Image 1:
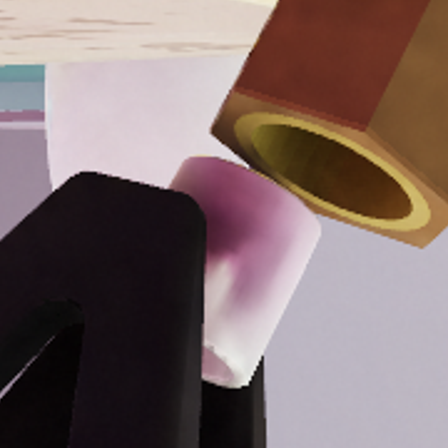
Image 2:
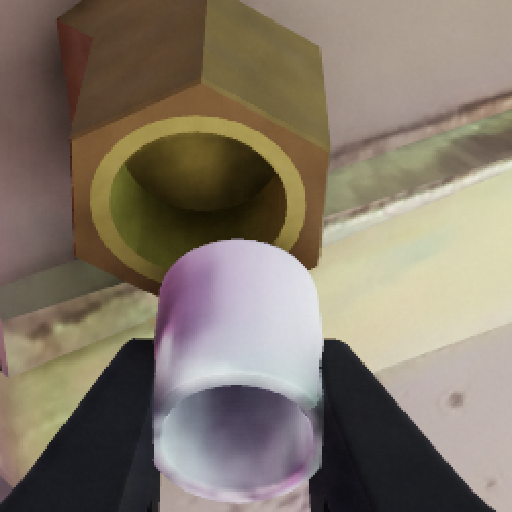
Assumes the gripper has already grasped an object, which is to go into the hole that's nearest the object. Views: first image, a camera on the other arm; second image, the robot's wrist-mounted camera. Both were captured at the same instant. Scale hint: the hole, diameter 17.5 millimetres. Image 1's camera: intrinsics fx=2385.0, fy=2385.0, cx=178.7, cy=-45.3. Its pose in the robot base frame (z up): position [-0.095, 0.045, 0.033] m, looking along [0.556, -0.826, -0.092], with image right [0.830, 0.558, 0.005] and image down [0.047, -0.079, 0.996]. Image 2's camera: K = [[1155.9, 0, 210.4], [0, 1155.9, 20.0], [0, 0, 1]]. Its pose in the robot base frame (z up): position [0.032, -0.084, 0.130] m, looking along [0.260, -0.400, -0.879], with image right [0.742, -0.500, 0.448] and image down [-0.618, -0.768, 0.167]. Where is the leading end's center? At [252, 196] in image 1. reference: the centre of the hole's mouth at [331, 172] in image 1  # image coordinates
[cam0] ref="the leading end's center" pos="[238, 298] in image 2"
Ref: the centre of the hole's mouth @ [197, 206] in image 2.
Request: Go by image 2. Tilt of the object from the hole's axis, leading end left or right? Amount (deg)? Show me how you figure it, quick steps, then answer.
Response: Leading end at [238, 298]
10 mm back along its center line: [237, 375]
If it were straight, that would be at [237, 373]
The difference has a component of 0.6 px right
At about 10.87 px/mm, that's 0.6 / 10.87 = 0.1 mm
Its tail end leans asin(0.1 / 10) = 1° that way, so its leading end points left
Final answer: 1 degree left
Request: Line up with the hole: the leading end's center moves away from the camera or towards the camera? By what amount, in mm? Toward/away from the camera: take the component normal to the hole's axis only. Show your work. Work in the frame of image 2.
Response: Image 2: leading end at [238, 298], hole at [197, 206]
Image 1: leading end at [252, 196], hole at [331, 172]
Let g be the gap along the axis, d the offset away from image 2's camera, and s the offset to the right in image 2
s ≈ 4.4 mm
In image 2 it looks 8.9 mm out along the axis: 0.61 g + 0.79 d - 0.02 s = 8.9
In image 1 it looks 5.7 mm out along the axis: 0.94 g + 0.14 d + 0.3 s = 5.7
Solving: g = 3.4 mm, d = 8.8 mm
Final answer: 8.8 mm towards
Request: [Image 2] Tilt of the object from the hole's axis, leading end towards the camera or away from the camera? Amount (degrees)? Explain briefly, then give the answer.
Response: Leading end at [238, 298]
10 mm back along its center line: [237, 375]
If it were straight, that would be at [237, 373]
The difference has a component of 1.2 px away from the camera
At about 7.95 px/mm, that's 1.2 / 7.95 = 0.2 mm
Its tail end leans asin(0.2 / 10) = 1° that way, so its leading end points towards the camera
Final answer: 1 degree towards
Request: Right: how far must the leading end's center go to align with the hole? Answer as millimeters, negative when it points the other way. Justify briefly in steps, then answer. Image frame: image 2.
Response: Leading end at [238, 298], hole at [197, 206]
Gap along the axis ≈ 3.3 mm
Pushed straight in, it lands at [238, 276]
Its miss has a component of 43.4 px right
Scale that way ≈ 9.96 px/mm
Offset = 43.4 / 9.96 = 4.4 mm
Final answer: -4.4
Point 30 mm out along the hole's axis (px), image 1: [195, 441]
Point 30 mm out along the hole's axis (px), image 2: [181, 450]
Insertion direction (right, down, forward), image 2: [0.03, -0.48, 0.88]
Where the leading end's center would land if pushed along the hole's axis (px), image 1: [267, 168]
